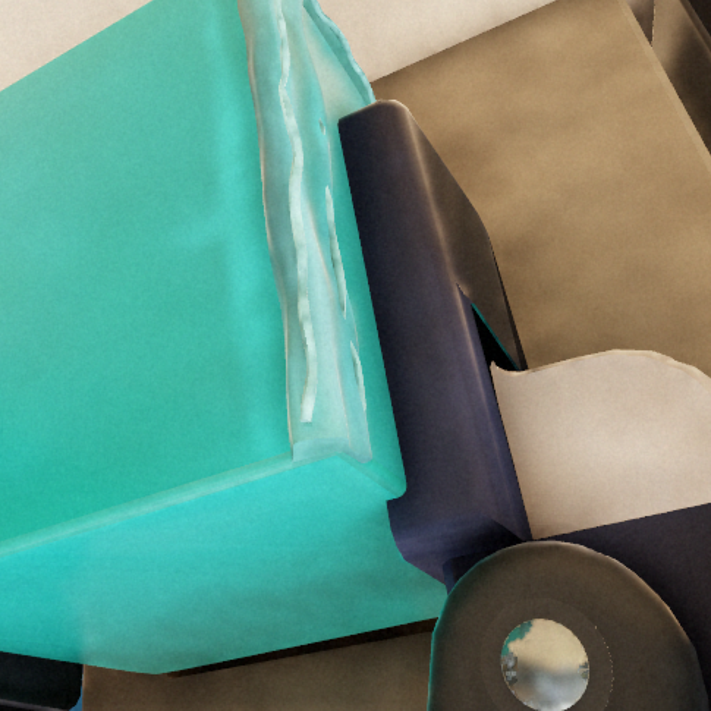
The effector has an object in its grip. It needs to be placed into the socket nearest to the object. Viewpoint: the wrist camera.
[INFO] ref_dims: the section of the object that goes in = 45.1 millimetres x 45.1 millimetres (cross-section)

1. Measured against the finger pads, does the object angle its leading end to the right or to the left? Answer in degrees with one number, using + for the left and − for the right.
+0.9
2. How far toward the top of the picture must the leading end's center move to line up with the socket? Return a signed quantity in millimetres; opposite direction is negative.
+2
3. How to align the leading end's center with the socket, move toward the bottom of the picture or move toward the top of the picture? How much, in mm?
Up, 2 mm
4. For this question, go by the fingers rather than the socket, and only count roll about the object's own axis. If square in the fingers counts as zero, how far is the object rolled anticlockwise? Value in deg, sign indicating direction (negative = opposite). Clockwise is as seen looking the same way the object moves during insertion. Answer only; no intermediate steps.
+0.5
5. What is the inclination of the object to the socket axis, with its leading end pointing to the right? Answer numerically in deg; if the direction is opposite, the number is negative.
+2.5
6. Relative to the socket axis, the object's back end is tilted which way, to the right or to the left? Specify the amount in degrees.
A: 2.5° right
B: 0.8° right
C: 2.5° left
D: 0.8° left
C
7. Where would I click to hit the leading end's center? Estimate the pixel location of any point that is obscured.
(308, 432)
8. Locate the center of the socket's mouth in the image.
(320, 445)
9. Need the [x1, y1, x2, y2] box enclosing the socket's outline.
[158, 232, 565, 679]
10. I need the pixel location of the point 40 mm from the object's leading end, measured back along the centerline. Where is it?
(79, 272)
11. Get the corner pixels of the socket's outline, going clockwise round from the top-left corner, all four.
(158, 339), (458, 232), (565, 607), (166, 679)
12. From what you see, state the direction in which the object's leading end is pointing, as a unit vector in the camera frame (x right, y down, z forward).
[0.51, 0.45, 0.74]
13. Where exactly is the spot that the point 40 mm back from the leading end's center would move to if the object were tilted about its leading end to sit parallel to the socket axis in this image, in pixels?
(97, 266)
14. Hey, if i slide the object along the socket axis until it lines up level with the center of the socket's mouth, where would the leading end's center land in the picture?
(337, 455)
